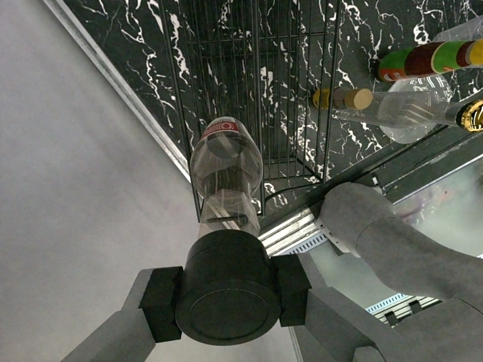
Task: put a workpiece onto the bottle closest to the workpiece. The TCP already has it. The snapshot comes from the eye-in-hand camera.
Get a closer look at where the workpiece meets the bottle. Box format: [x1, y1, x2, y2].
[140, 192, 310, 362]
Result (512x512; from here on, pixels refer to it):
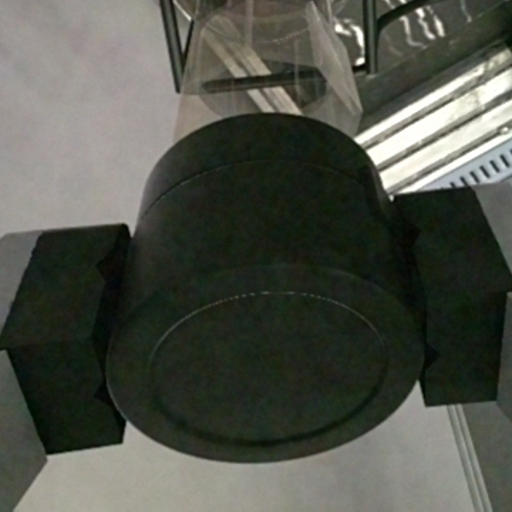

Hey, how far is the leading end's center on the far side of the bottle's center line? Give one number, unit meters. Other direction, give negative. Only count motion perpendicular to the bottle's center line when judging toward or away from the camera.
0.0045

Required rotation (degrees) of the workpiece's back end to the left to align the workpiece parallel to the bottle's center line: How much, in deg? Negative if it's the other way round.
0

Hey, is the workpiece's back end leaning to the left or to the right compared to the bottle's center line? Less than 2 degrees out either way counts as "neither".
neither

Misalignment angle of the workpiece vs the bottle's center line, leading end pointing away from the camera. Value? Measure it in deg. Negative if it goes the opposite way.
-2

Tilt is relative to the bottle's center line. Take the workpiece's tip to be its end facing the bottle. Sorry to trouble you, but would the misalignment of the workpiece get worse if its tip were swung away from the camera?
No

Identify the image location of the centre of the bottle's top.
(266, 130)

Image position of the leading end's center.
(264, 206)

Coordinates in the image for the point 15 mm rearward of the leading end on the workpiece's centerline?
(266, 305)

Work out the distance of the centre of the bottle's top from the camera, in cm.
9.7 cm

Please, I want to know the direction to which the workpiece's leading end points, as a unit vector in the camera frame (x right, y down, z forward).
[-0.08, -0.42, 0.90]

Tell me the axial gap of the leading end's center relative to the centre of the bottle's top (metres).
0.0108

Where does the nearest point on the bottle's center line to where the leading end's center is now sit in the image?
(267, 180)

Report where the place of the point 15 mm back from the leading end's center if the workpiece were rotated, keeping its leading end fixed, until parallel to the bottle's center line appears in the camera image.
(265, 301)

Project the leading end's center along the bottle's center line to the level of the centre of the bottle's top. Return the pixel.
(263, 155)
